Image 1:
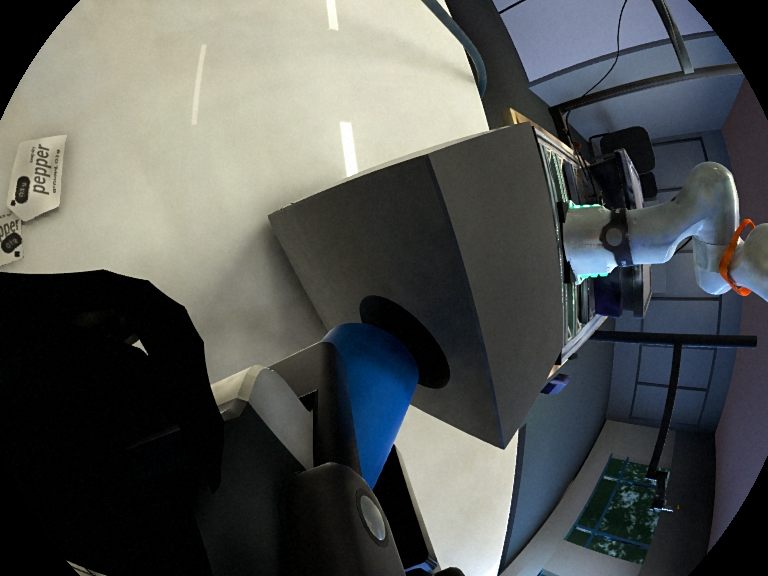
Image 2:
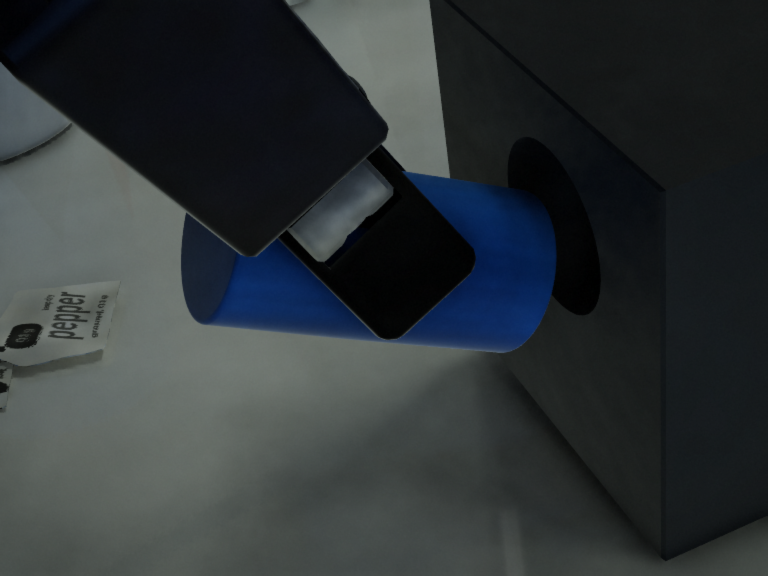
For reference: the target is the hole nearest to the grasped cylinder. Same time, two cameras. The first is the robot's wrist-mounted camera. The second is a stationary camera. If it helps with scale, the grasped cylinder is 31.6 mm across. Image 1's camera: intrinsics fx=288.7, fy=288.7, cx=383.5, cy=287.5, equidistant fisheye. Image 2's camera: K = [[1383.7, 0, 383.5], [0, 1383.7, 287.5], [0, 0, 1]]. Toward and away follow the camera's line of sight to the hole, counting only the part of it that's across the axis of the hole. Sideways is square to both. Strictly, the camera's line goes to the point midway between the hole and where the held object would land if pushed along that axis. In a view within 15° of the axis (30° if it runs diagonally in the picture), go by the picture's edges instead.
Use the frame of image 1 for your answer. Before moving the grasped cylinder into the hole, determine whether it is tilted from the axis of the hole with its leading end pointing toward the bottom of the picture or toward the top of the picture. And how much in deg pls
up, 13°

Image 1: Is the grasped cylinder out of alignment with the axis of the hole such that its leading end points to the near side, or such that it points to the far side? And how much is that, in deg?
far side, 25°

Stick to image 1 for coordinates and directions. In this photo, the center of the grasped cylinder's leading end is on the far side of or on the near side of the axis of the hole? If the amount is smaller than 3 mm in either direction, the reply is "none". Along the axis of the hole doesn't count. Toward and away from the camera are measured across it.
far side
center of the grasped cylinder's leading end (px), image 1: [369, 363]
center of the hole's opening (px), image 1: [401, 345]
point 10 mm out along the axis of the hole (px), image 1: [377, 366]
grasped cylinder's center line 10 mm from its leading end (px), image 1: [355, 386]
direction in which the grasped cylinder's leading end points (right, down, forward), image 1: [0.35, -0.45, 0.82]
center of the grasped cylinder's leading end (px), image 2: [512, 271]
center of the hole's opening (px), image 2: [551, 227]
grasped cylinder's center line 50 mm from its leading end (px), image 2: [266, 239]
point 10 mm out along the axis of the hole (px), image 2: [504, 244]
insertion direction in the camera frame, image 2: [0.91, -0.34, 0.24]
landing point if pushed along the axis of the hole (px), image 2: [557, 254]
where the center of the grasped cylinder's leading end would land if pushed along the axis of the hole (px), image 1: [391, 344]

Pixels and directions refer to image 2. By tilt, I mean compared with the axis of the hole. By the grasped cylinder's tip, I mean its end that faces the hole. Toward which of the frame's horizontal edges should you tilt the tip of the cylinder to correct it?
Toward the top edge

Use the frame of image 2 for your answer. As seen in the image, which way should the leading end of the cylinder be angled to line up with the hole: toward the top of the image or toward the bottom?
top
